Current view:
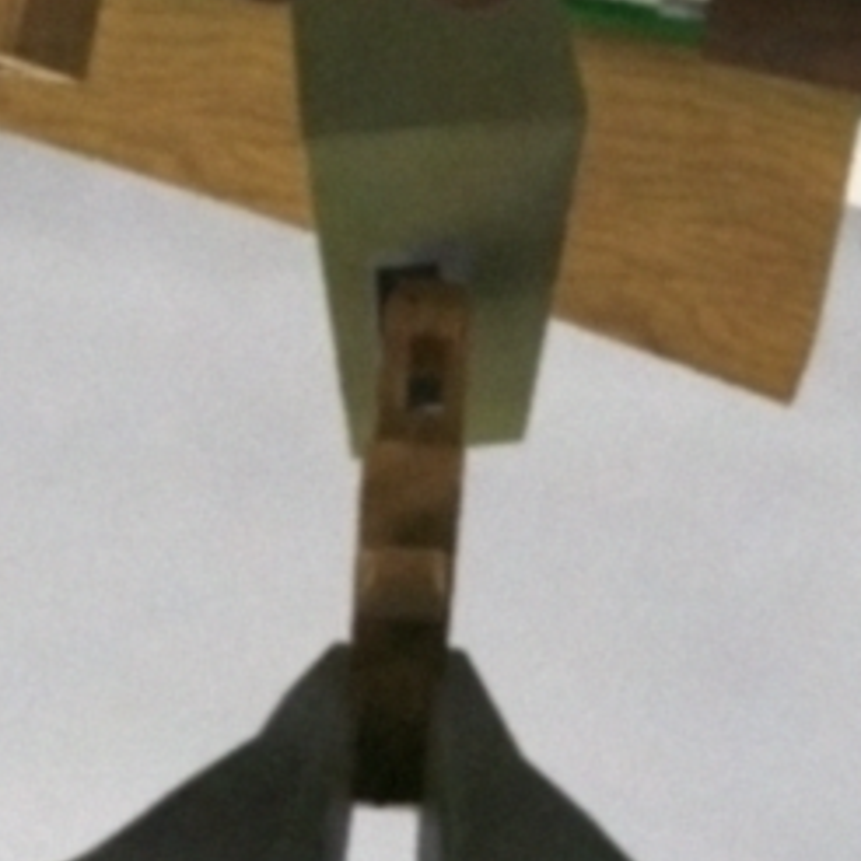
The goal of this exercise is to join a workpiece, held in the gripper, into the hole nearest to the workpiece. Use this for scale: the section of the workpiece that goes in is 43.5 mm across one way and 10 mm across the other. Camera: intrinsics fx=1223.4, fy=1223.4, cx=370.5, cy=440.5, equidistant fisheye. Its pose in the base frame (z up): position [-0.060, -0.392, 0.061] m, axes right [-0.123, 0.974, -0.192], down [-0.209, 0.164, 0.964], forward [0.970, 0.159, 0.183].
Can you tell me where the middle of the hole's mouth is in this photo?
(421, 344)
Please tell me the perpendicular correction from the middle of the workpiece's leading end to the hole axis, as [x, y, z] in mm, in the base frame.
[14.0, 3.2, 8.9]
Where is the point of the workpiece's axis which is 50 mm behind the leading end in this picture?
(395, 712)
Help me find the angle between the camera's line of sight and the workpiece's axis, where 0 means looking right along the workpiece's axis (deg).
64°
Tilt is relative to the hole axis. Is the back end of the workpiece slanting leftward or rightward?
It slants leftward.
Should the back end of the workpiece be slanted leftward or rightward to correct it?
It should be slanted rightward.
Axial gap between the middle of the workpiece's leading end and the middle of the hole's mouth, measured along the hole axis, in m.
0.0022 m
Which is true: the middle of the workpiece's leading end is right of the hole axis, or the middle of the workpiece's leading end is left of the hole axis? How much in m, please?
right, 0.0020 m
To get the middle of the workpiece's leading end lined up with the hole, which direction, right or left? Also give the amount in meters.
left, 0.0020 m
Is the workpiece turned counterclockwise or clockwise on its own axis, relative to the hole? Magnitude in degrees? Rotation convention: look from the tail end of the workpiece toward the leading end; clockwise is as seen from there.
clockwise, 1°
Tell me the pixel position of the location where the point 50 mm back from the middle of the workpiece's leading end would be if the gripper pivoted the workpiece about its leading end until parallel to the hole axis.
(482, 708)
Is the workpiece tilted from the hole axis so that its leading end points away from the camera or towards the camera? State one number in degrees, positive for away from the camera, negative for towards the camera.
-1
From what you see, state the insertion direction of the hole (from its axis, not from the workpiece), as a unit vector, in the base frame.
[0.56, -0.19, -0.81]
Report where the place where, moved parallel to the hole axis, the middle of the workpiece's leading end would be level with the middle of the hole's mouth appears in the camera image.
(428, 283)
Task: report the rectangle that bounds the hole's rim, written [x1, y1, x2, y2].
[374, 258, 466, 411]
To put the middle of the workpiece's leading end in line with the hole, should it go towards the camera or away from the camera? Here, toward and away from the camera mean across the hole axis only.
away
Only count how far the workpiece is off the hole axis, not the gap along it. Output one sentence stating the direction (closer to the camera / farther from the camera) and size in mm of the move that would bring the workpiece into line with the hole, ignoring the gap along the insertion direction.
Move it 16.8 mm farther from the camera.
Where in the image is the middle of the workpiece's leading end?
(431, 299)
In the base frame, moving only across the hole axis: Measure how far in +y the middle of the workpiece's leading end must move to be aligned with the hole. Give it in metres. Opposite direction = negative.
+0.0032
